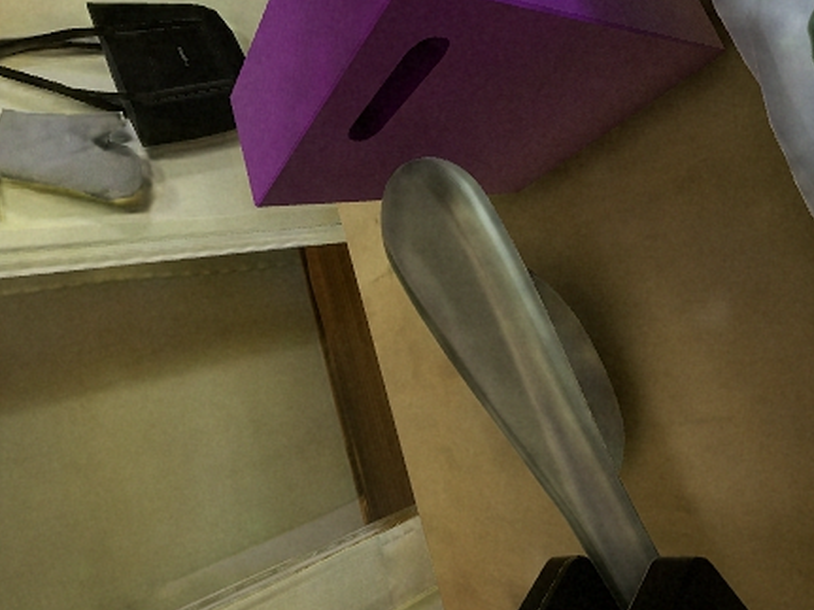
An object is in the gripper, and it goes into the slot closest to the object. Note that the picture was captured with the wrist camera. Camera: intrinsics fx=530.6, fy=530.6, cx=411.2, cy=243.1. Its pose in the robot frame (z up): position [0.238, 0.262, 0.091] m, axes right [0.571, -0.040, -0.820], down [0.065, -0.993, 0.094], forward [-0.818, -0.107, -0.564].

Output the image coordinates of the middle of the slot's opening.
[392, 95]
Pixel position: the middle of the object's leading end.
[396, 172]
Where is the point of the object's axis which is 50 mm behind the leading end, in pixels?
[560, 450]
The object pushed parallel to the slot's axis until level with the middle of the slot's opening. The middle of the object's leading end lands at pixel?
[383, 128]
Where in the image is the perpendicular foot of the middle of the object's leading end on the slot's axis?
[408, 143]
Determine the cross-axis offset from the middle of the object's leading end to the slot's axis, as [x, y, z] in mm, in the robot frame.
[8.3, 4.0, 3.2]
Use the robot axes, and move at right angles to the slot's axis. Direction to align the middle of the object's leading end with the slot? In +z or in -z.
+z
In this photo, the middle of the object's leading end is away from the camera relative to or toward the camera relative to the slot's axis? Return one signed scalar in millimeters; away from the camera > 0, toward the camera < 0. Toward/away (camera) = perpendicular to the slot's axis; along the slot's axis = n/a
9.3
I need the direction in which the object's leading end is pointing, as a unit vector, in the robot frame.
[-0.53, 0.83, 0.18]
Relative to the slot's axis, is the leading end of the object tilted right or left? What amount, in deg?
left, 12°
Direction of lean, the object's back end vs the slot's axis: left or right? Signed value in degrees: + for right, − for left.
12
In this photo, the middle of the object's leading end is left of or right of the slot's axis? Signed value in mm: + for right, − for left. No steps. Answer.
-3.1
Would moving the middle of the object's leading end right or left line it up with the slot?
right
